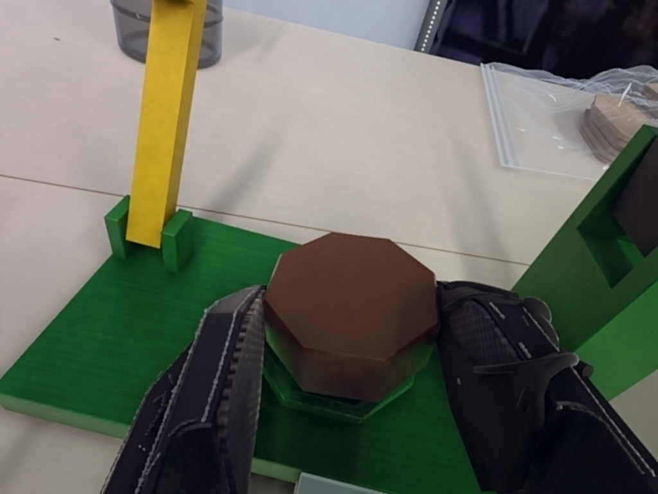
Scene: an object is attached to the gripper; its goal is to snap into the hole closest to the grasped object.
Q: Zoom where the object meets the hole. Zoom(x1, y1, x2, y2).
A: zoom(140, 154, 480, 494)
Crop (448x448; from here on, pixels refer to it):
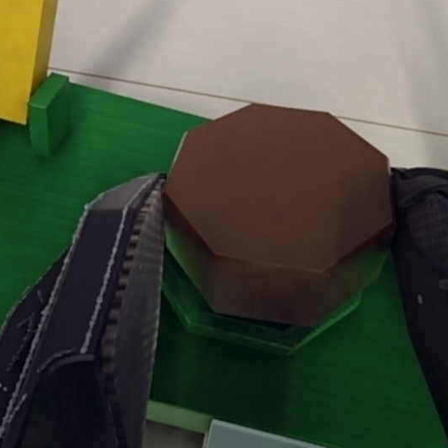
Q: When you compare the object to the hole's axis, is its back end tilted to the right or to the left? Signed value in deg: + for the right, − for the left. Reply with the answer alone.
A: -10
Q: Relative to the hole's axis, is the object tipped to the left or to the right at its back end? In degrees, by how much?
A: left, 10°
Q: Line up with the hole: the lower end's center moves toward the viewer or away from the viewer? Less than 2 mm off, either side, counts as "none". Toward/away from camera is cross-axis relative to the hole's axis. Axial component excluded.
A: away
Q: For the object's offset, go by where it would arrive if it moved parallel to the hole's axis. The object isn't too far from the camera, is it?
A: No, it isn't.
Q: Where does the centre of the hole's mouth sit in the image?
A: (258, 233)
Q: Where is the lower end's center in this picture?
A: (275, 229)
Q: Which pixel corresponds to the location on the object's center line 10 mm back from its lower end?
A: (278, 199)
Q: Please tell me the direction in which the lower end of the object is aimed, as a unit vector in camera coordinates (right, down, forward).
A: [-0.03, 0.77, 0.64]
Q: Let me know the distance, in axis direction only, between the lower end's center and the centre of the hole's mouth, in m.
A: 0.0142 m
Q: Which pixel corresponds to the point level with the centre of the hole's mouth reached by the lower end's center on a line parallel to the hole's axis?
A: (261, 264)
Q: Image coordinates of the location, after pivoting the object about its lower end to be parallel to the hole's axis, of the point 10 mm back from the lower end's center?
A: (286, 201)
